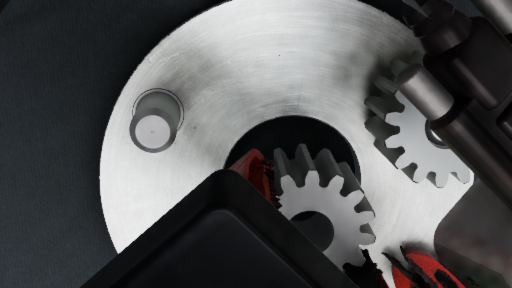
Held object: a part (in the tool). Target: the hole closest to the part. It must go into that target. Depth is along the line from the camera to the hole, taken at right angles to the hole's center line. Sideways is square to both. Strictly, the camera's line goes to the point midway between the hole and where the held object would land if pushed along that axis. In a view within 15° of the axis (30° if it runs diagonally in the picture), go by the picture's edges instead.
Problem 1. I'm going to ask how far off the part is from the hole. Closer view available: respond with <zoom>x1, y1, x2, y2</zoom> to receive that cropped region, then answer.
<zoom>160, 48, 400, 288</zoom>
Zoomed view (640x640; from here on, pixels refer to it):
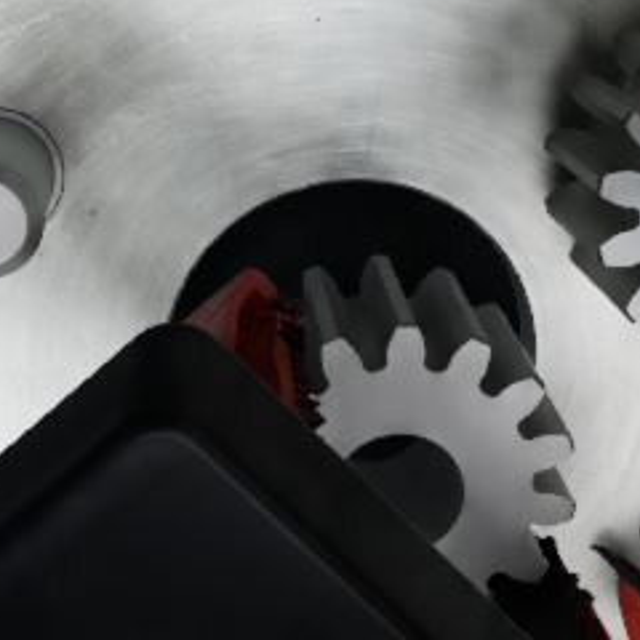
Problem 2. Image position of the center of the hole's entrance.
[350, 363]
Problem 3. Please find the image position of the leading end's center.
[370, 408]
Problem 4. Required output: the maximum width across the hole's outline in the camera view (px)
372
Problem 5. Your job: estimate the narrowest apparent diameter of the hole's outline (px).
346
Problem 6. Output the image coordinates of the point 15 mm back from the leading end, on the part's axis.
[385, 456]
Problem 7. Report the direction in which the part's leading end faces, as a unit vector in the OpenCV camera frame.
[-0.06, -0.30, 0.95]
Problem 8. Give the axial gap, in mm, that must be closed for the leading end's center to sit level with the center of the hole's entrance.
10.5 mm
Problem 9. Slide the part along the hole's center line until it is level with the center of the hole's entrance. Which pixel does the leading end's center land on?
[359, 381]
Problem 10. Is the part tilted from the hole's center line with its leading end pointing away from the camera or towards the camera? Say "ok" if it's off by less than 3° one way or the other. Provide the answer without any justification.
ok
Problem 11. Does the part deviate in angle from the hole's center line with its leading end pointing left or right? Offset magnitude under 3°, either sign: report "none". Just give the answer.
none
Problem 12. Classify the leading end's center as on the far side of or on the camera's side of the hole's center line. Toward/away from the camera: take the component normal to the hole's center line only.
Far side
